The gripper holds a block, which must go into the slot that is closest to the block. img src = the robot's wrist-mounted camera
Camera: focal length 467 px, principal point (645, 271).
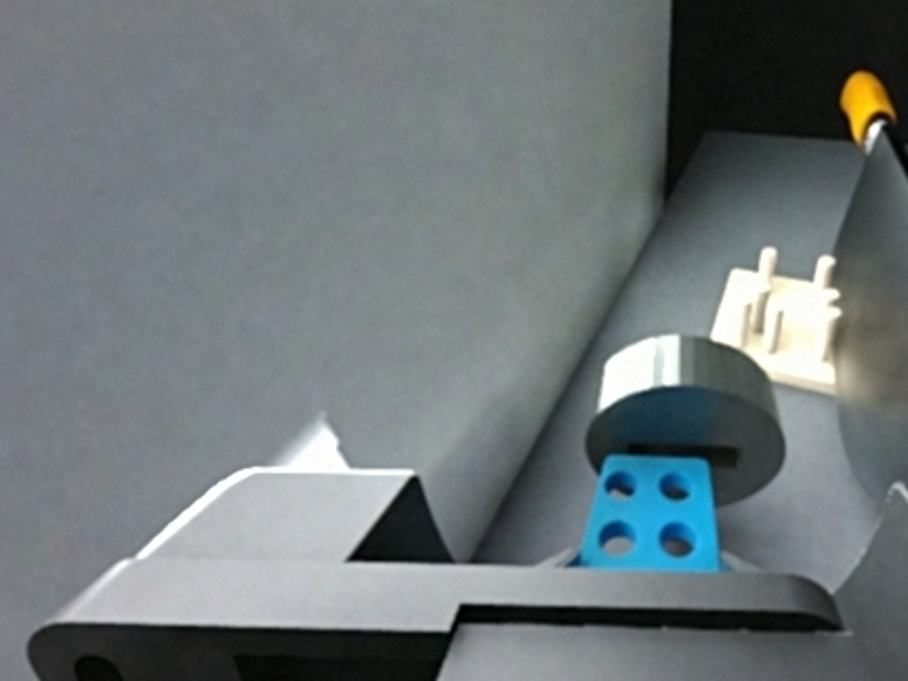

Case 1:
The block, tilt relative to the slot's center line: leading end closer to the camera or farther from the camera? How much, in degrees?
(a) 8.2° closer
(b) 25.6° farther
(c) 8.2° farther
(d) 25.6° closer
c

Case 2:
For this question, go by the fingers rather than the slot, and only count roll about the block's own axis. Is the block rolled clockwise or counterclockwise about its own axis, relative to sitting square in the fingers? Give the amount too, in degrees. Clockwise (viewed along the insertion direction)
2.3° counterclockwise

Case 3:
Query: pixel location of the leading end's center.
(656, 464)

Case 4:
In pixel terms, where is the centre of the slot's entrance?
(683, 455)

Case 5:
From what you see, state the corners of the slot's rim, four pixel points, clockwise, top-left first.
(625, 442), (743, 447), (740, 468), (627, 463)

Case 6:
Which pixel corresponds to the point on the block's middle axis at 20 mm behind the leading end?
(653, 510)

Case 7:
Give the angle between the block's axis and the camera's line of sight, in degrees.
47.6

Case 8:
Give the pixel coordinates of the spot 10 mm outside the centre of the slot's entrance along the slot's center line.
(684, 479)

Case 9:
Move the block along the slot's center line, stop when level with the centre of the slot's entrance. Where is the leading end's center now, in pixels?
(656, 453)

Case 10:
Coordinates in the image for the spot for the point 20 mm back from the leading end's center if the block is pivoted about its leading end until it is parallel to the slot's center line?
(653, 515)
